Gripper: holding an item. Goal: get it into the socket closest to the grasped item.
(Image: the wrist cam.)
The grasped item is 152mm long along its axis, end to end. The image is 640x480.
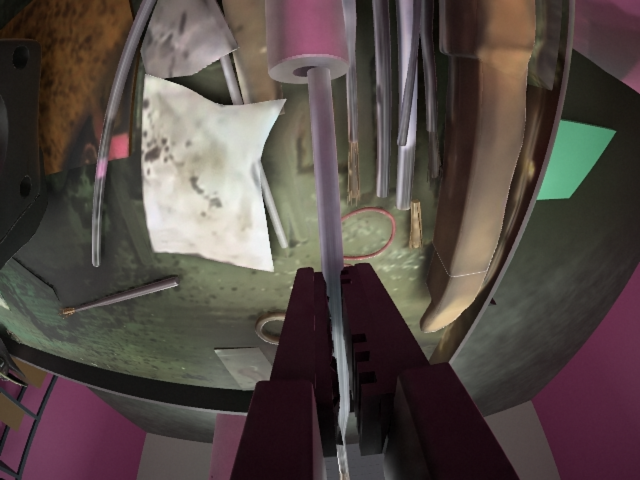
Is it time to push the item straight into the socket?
Not yet. Shift the item 2 mm to the left and 2 mm further from the camera. Then push it straight in.
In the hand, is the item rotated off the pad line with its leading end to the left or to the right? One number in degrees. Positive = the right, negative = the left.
0
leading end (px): [318, 71]
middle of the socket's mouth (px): [309, 71]
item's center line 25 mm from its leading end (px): [327, 184]
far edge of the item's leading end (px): [318, 74]
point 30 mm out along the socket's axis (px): [319, 203]
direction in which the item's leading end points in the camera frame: [-0.08, -0.97, -0.22]
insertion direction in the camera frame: [-0.08, -0.97, -0.24]
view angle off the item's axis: 69°
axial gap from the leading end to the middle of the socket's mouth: 1 mm
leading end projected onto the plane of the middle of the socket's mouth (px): [318, 67]
